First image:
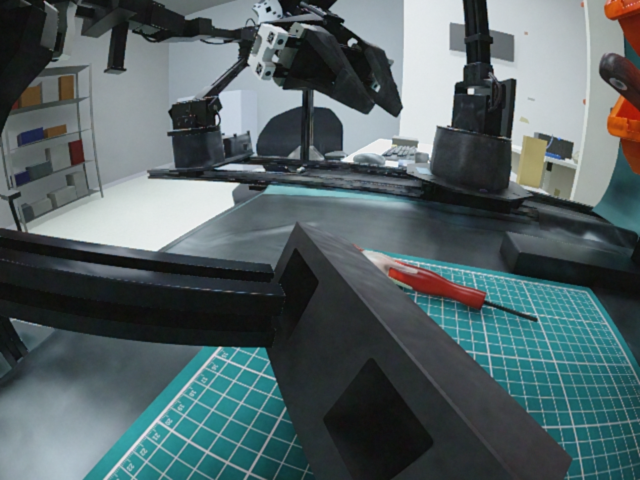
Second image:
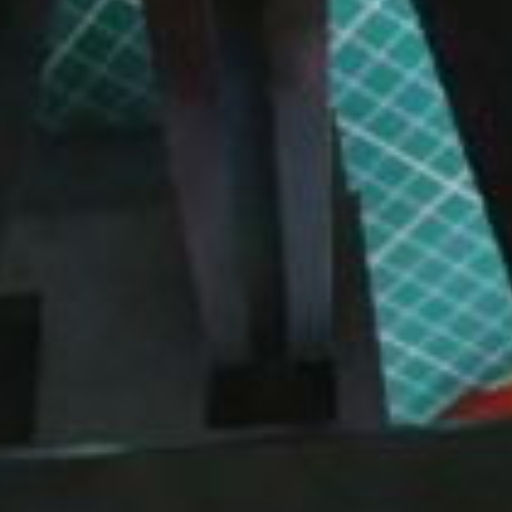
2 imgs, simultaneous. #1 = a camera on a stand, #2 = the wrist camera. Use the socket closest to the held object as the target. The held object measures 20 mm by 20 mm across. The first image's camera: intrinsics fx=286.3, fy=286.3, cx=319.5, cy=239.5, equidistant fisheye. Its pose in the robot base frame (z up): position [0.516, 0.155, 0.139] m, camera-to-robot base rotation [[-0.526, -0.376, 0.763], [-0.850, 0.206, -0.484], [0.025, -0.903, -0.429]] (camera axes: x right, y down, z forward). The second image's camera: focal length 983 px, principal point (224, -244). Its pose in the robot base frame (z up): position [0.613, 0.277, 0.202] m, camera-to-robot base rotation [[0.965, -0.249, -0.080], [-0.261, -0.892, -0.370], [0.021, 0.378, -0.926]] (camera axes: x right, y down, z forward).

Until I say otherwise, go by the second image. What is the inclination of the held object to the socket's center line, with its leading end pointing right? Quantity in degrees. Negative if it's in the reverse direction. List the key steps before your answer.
Leading end at (265, 298)
50 mm back along its center line: (250, 141)
If it were straight, that would be at (251, 205)
The difference has a component of 0.4 px left
At about 7.33 px/mm, that's 0.4 / 7.33 = 0.1 mm
Its tail end leans asin(0.1 / 50) = 0° that way
Final answer: 0

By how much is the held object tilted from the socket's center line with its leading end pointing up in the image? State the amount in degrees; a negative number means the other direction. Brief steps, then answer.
Leading end at (265, 298)
50 mm back along its center line: (250, 141)
If it were straight, that would be at (251, 205)
The difference has a component of 66.9 px up in the image
At about 7.56 px/mm, that's 66.9 / 7.56 = 8.8 mm
Its tail end leans asin(8.8 / 50) = 10° that way, so its leading end points down in the image
Final answer: -10

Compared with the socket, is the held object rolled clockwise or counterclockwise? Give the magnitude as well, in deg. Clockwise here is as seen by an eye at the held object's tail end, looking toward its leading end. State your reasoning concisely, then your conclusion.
Across its leading end, its midline runs from (207, 304) to (323, 293)
Matched to the socket, that would run from (207, 302) to (324, 294)
So it's rolled about 1° counterclockwise
Final answer: counterclockwise, 1°

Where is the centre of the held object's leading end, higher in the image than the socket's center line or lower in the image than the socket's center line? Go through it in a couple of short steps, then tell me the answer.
Leading end at (265, 298), socket at (267, 347)
Gap along the axis ≈ 4.6 mm
Pushed straight in, it lands at (266, 305)
Its miss has a component of 42.3 px up in the image
Scale that way ≈ 6.58 px/mm
Offset = 42.3 / 6.58 = 6.4 mm
Final answer: higher
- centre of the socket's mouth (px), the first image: (291, 292)
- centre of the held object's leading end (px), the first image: (270, 304)
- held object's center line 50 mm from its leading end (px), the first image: (111, 290)
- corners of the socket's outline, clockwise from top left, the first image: (295, 246), (319, 282), (287, 342), (270, 299)
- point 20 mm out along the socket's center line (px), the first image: (231, 278)
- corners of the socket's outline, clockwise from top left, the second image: (199, 280), (324, 270), (340, 420), (204, 430)
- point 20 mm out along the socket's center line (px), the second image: (262, 320)
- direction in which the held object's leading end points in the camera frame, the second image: [0.07, 0.78, 0.62]
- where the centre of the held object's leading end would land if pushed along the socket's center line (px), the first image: (283, 307)

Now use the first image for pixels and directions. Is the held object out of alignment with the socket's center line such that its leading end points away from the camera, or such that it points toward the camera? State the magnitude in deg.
toward, 6°

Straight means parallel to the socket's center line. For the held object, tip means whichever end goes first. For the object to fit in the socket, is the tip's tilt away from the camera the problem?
No

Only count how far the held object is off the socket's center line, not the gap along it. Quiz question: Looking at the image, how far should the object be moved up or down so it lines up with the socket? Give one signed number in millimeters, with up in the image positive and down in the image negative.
+5.3 mm

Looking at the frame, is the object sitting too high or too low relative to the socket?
Too low
